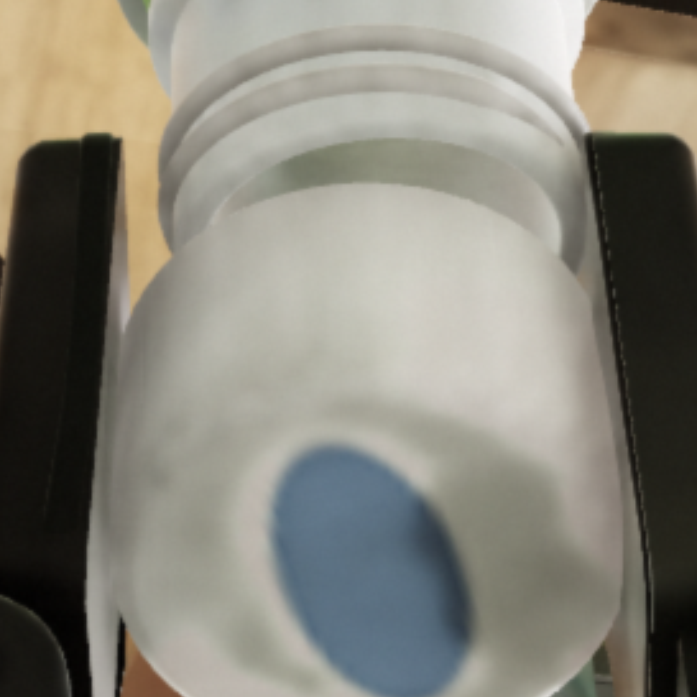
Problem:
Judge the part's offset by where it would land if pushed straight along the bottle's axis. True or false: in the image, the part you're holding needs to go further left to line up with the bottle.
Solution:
False
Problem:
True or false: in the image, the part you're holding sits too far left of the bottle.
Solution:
True
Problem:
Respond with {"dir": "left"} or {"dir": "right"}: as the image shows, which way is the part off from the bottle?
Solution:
{"dir": "left"}
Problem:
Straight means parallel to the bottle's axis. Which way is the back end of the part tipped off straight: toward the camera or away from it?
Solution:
The back end is tipped toward the camera.
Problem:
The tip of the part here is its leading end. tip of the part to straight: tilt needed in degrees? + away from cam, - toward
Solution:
-15°
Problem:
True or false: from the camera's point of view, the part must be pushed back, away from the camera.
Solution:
False
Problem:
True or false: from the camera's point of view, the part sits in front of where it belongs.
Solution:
False
